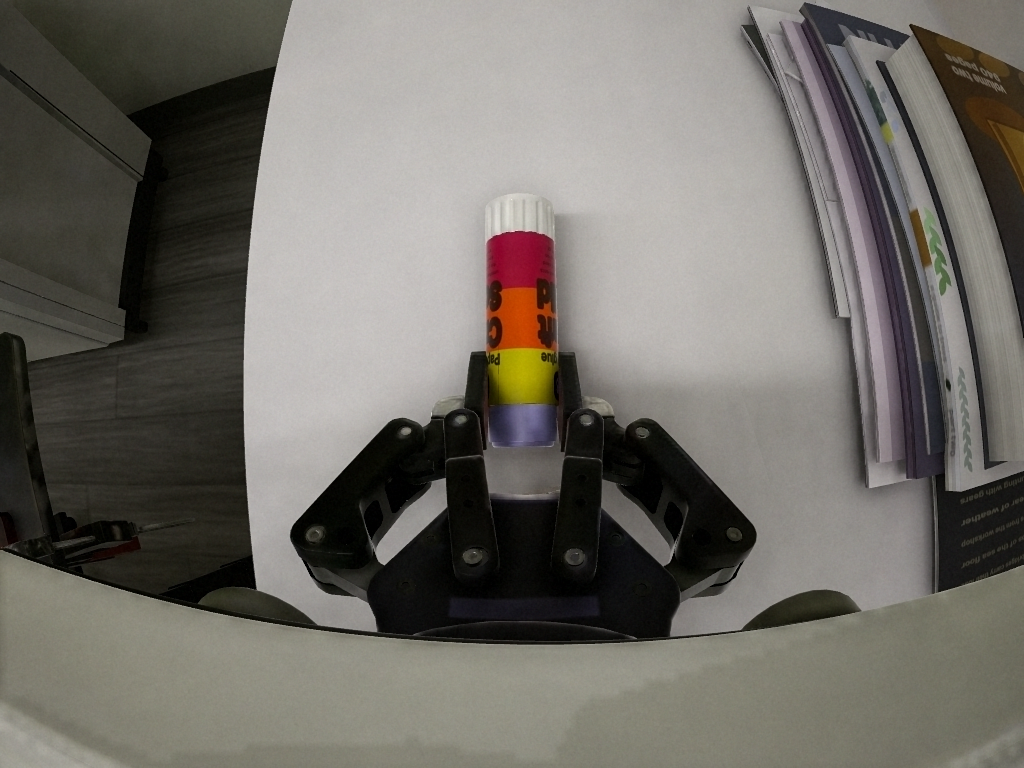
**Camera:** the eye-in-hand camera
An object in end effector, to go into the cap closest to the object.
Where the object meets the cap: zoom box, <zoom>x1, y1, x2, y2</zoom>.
<zoom>320, 150, 720, 550</zoom>
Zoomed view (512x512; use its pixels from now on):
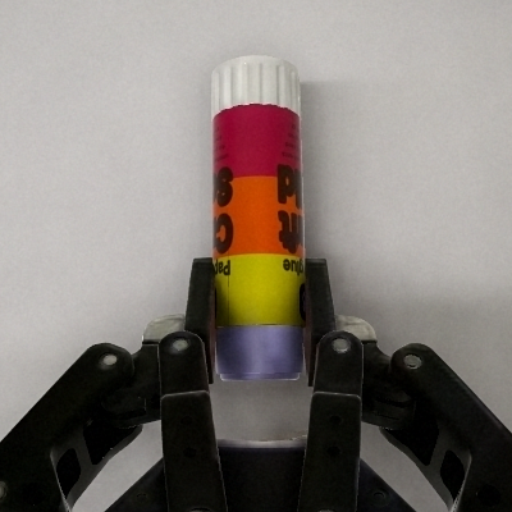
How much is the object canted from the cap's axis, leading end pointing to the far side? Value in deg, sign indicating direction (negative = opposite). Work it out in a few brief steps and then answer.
If it were straight, the object would be seen about 91° from end-on
It's seen about 90° from end-on
Its back end leans 91 - 90 = 1° to the near side, so its leading end points to the far side
So: +1
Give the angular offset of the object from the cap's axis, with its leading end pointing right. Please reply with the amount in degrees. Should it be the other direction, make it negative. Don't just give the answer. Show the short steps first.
Leading end at x=260, y=380
50 mm back along its center line: x=257, y=221
If it were straight, that would be at x=228, y=225
The difference has a component of 29.2 px right
At about 3.14 px/mm, that's 29.2 / 3.14 = 9.3 mm
Its back end leans asin(9.3 / 50) = 11° that way, so its leading end points left
So: -11
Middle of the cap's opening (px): x=283, y=437
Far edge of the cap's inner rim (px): x=282, y=434
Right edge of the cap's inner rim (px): x=323, y=428
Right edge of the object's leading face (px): x=299, y=379
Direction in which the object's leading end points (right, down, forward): [0.01, 0.99, -0.12]
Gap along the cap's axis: 19.8 mm
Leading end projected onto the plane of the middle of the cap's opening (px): x=272, y=442
